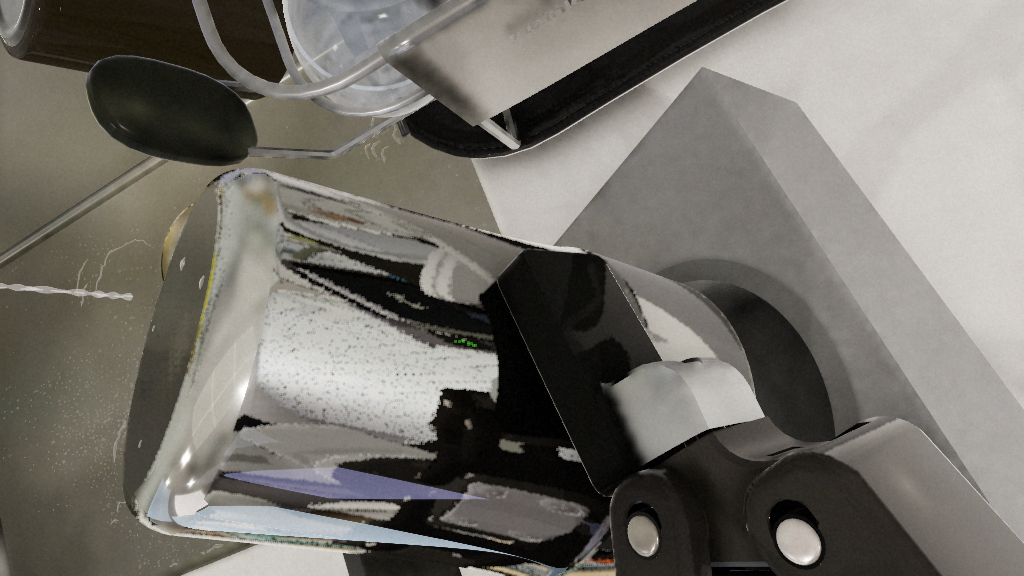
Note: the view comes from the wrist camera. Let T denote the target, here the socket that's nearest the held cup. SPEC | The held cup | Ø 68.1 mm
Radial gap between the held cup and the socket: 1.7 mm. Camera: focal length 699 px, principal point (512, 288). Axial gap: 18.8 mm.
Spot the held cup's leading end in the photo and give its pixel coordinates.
(629, 424)

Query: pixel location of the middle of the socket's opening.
(695, 429)

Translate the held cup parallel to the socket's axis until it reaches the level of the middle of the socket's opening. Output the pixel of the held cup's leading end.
(686, 422)

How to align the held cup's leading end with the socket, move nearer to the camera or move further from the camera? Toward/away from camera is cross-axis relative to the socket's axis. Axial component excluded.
Nearer

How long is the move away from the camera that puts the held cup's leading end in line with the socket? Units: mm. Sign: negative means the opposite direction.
-2.5

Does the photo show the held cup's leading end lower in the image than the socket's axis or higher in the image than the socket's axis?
Higher

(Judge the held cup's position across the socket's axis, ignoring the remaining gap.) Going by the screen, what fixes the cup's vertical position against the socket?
Bring it lower

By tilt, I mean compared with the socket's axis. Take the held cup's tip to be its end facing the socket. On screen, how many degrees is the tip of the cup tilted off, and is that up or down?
9°, down

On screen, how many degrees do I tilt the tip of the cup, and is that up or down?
9°, up
